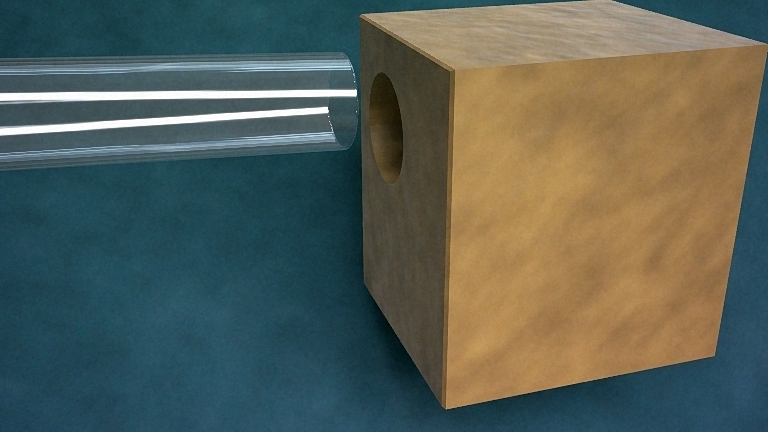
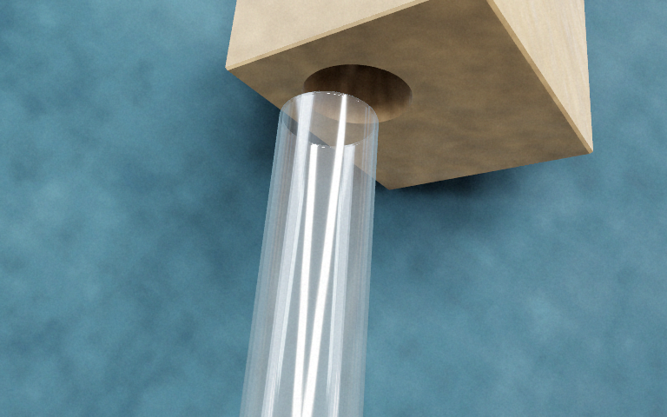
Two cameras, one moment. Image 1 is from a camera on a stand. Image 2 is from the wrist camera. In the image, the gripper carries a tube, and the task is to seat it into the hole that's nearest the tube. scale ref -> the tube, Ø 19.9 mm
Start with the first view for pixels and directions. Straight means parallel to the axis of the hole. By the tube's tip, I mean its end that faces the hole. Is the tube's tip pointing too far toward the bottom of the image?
Yes
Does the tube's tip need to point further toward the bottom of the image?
No
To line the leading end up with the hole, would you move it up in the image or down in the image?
Down
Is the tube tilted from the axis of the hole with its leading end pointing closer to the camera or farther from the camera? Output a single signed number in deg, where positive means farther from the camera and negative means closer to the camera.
4
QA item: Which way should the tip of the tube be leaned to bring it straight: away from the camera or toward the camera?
The tip should be leaned 4° toward the camera.
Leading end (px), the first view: [342, 101]
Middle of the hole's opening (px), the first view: [385, 128]
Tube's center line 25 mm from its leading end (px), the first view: [220, 106]
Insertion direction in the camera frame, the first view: [0.95, -0.12, 0.27]
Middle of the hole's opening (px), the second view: [357, 96]
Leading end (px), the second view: [329, 120]
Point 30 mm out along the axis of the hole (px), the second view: [345, 230]
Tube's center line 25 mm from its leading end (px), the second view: [318, 233]
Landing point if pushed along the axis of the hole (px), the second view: [332, 84]
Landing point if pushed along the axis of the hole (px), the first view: [382, 97]
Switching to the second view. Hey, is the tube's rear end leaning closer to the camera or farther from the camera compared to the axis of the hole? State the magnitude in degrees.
5° closer
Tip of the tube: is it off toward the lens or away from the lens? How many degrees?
Away from the lens, 5°
